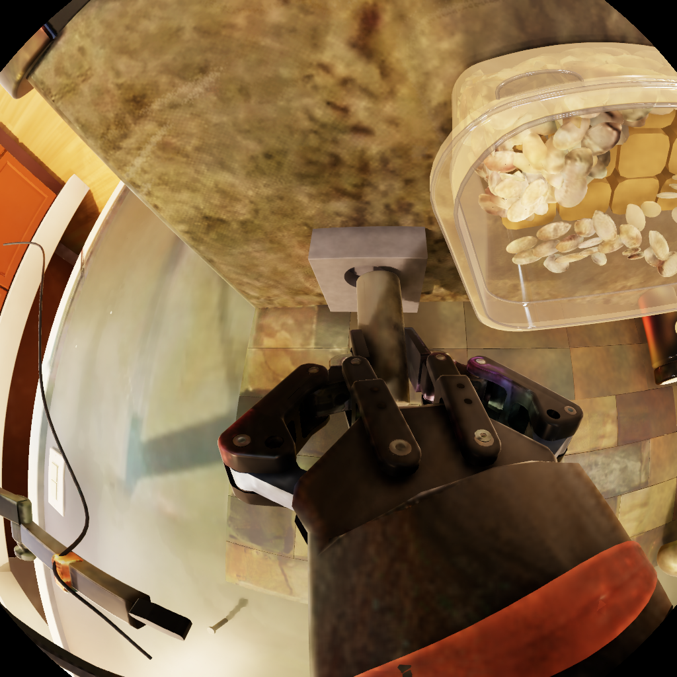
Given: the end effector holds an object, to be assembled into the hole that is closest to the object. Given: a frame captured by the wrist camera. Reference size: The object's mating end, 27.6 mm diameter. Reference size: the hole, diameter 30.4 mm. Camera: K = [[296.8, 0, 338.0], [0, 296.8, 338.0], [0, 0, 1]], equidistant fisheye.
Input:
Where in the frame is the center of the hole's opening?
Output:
(367, 278)
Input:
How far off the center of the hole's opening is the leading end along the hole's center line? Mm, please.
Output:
4.3 mm
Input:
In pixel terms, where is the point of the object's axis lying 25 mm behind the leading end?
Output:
(380, 317)
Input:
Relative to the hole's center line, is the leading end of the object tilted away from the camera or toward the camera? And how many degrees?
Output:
0.4° away
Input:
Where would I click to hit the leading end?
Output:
(377, 281)
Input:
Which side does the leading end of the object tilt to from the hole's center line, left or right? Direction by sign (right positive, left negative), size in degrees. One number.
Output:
-4.8
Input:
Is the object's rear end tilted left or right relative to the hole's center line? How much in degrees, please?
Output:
4.8° right
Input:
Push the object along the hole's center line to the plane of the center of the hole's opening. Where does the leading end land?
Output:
(378, 275)
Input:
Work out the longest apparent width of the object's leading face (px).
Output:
43
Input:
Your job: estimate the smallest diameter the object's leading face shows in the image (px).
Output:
22
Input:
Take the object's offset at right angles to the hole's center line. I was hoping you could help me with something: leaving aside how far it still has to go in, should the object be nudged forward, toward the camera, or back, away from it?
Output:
back
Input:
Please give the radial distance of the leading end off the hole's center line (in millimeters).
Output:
7.8
